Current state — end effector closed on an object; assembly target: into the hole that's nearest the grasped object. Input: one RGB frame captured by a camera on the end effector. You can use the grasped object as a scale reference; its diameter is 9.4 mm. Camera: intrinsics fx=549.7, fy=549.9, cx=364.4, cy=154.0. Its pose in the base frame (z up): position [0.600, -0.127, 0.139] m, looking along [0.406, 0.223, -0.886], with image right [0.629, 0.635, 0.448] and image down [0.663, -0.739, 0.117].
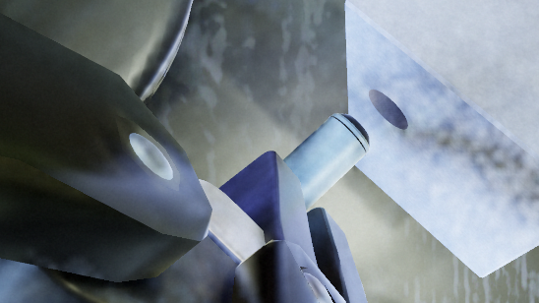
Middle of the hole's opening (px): (388, 109)
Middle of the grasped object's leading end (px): (359, 125)
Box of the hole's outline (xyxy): [368, 89, 408, 129]
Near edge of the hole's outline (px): (394, 103)
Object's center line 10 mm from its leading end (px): (318, 163)
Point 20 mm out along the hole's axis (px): (313, 183)
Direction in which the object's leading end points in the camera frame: [0.71, -0.67, 0.21]
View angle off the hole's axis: 70.3°
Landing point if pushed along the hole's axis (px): (387, 97)

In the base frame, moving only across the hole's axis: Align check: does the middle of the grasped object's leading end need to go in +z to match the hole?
No

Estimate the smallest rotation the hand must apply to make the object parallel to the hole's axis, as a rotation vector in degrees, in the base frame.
[-3, 0, 0]

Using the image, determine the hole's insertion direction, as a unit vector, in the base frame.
[0.08, 1.00, 0.00]

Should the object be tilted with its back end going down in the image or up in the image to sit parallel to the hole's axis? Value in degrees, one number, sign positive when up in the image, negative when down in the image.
-1.4

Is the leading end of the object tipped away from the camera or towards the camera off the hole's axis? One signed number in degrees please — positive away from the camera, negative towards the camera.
-2.9

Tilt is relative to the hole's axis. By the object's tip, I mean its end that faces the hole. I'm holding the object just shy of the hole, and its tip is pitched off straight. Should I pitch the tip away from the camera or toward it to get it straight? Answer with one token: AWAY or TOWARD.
AWAY

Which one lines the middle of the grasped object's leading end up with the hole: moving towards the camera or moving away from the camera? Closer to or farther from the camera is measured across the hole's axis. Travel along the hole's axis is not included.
Away

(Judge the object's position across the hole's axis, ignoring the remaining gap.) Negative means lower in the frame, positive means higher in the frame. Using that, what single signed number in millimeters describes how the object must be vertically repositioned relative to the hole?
-1.7 mm

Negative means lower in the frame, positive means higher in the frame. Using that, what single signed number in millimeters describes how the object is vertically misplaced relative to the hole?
+1.7 mm
